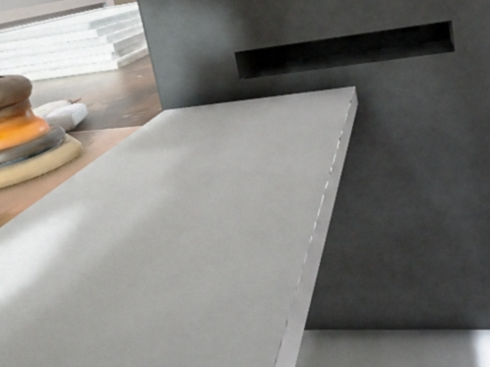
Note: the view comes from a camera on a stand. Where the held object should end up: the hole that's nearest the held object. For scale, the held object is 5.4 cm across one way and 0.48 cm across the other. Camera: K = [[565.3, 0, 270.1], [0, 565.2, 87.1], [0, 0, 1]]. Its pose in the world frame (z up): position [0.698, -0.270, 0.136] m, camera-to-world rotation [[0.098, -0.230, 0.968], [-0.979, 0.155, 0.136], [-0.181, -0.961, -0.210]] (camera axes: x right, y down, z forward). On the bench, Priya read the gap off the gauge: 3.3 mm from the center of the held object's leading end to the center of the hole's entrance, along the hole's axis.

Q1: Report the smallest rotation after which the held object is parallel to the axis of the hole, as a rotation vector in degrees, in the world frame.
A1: [0, 0, -2]
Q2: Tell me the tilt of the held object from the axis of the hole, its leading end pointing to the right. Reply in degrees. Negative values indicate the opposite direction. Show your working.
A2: Leading end at [257, 107]
50 mm back along its center line: [195, 180]
If it were straight, that would be at [188, 182]
The difference has a component of 7.0 px to the right
At about 5.03 px/mm, that's 7.0 / 5.03 = 1.4 mm
Its back end leans asin(1.4 / 50) = 2° that way, so its leading end points to the left
Final answer: -2
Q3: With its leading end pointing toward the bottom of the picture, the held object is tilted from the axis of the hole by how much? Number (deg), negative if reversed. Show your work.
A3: Leading end at [257, 107]
50 mm back along its center line: [195, 180]
If it were straight, that would be at [188, 182]
The difference has a component of 3.0 px toward the top of the picture
At about 4.92 px/mm, that's 3.0 / 4.92 = 0.6 mm
Its back end leans asin(0.6 / 50) = 1° that way, so its leading end points toward the bottom of the picture
Final answer: +1
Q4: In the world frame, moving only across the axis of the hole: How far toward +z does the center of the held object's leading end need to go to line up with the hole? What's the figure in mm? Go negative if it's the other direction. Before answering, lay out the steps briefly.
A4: Move to the right ≈ 21.4 mm, along [-0.14, -0.97, -0.19]
Move toward the bottom of the picture ≈ -15.7 mm, along [0.03, 0.18, -0.98]
z: 21.4 × -0.19 + -15.7 × -0.98 = 11.3 mm
Final answer: +11.3
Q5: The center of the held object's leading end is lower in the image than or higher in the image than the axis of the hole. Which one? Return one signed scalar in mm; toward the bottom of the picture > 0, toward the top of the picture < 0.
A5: +15.7
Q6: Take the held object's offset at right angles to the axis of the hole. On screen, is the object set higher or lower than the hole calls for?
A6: lower
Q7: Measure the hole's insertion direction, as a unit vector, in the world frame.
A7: [0.99, -0.14, 0.00]
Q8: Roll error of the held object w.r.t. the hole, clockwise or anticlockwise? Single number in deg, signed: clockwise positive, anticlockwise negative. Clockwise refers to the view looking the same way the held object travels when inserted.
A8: 0
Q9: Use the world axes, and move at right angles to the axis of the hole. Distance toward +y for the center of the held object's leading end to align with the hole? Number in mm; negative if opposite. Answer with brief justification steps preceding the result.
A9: Move to the right ≈ 21.4 mm, along [-0.14, -0.97, -0.19]
Move toward the bottom of the picture ≈ -15.7 mm, along [0.03, 0.18, -0.98]
y: 21.4 × -0.97 + -15.7 × 0.18 = -23.6 mm
Final answer: -23.6
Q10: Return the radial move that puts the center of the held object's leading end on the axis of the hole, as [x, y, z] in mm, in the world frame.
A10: [-3.4, -23.7, 11.4]
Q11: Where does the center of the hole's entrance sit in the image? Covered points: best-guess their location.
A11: [339, 51]
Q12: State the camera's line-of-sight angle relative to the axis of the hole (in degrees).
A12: 13
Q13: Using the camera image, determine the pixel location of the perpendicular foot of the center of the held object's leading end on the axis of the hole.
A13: [337, 54]
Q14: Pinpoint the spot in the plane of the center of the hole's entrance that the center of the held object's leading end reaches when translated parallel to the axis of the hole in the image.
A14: [260, 103]
